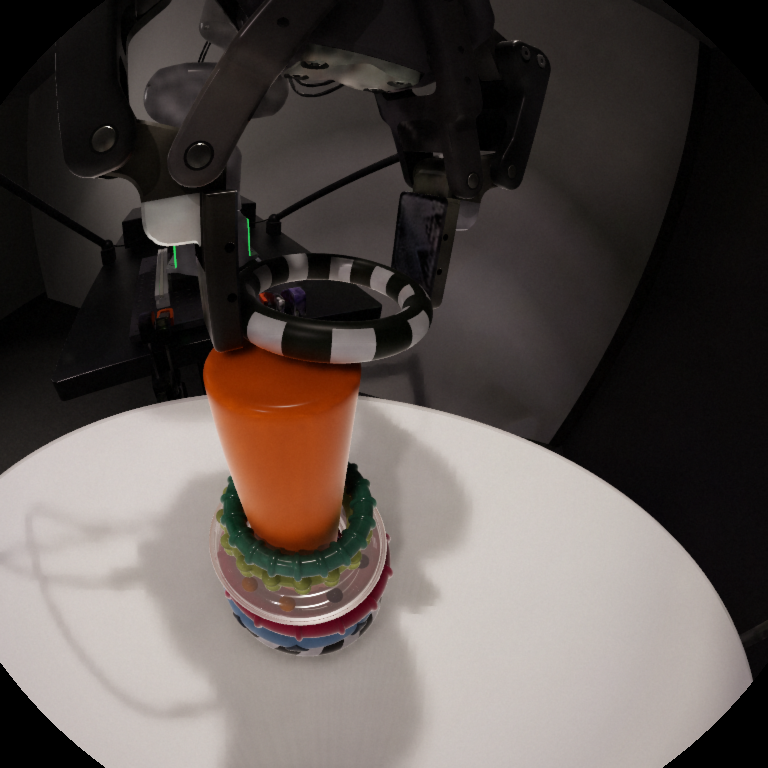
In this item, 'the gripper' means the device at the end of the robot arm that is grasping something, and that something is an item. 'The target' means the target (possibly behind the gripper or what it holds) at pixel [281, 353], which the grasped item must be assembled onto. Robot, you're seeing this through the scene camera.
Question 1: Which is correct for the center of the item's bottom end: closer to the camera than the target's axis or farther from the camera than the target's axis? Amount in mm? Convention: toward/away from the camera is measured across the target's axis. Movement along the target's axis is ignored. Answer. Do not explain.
Farther, 19.9 mm

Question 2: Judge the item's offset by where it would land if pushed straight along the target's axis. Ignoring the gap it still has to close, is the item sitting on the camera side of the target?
No

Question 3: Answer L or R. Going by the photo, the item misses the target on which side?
R

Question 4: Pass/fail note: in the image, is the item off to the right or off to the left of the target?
Off to the right

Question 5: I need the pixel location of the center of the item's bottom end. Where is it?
[328, 310]

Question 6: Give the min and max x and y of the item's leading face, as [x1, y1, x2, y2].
[230, 275, 423, 368]

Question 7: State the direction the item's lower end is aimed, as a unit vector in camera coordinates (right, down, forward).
[-0.17, 0.77, 0.61]

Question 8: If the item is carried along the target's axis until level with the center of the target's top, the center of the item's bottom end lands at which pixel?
[327, 317]

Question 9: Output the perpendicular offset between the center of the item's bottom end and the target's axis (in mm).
23.4 mm
